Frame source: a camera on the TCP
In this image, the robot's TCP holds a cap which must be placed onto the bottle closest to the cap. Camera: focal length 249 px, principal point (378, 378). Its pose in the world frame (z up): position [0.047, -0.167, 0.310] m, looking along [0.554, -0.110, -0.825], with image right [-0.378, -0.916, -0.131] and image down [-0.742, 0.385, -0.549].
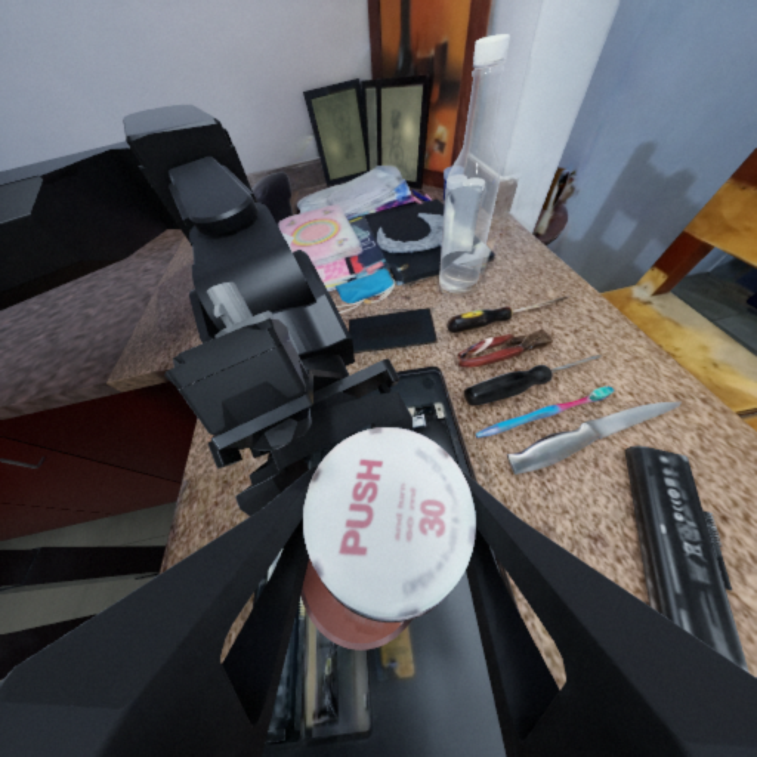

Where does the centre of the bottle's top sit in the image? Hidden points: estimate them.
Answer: (361, 555)

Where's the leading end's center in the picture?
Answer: (388, 512)

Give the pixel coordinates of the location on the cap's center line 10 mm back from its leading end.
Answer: (388, 504)

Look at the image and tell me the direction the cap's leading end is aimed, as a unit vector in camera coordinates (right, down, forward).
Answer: [0.02, 0.67, 0.74]

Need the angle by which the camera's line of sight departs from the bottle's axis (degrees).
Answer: 11 degrees

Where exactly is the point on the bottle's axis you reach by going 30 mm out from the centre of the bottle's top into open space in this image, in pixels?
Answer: (340, 559)

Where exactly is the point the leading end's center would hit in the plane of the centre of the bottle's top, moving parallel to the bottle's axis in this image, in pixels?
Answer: (390, 514)

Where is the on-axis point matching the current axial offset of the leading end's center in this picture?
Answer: (356, 556)

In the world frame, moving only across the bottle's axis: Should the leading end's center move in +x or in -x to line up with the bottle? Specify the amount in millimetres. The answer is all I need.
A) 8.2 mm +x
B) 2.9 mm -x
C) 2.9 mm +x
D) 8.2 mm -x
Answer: D

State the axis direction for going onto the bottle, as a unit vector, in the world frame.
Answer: [0.00, 0.00, -1.00]

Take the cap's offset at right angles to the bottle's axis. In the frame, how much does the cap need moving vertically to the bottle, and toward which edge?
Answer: 13.5 mm, toward the bottom edge

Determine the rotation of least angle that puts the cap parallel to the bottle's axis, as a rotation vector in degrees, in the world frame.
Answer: [-9, -5, 0]

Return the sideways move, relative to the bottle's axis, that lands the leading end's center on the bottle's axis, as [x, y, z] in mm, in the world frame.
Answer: [-8.2, 15.6, 0.0]

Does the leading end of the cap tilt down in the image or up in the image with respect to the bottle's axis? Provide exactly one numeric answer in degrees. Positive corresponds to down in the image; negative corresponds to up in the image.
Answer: +8

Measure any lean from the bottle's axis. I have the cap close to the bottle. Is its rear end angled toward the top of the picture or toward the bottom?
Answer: Top
